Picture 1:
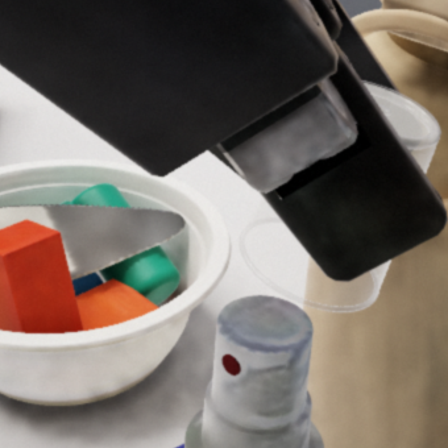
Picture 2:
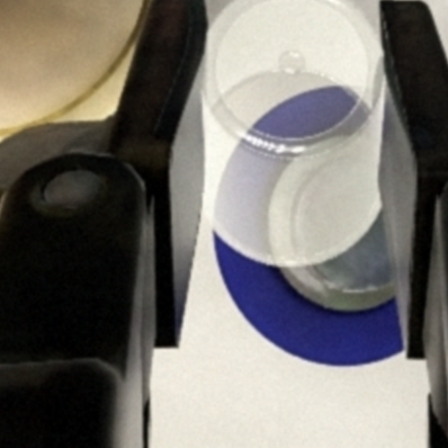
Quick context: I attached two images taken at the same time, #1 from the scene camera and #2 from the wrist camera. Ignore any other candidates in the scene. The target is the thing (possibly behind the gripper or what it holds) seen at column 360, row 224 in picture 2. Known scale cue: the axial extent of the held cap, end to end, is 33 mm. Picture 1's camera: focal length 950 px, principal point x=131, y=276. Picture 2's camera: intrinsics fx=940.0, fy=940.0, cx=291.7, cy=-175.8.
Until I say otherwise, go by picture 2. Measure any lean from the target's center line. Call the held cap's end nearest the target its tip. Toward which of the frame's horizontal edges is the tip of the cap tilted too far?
Toward the bottom edge

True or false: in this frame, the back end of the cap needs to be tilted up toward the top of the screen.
False

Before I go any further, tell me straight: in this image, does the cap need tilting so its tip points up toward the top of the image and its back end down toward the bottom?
Yes

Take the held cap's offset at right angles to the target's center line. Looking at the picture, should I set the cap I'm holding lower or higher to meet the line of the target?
lower

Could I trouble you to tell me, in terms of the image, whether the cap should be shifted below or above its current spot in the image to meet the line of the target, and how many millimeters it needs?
Below, 8.2 mm

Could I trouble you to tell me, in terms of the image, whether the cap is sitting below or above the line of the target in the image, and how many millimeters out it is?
Above, 8.2 mm

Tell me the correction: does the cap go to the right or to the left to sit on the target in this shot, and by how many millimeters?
To the right, 9.9 millimeters

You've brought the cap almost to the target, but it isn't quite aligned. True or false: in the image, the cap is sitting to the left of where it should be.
True

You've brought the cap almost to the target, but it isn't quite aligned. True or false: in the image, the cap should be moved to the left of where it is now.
False
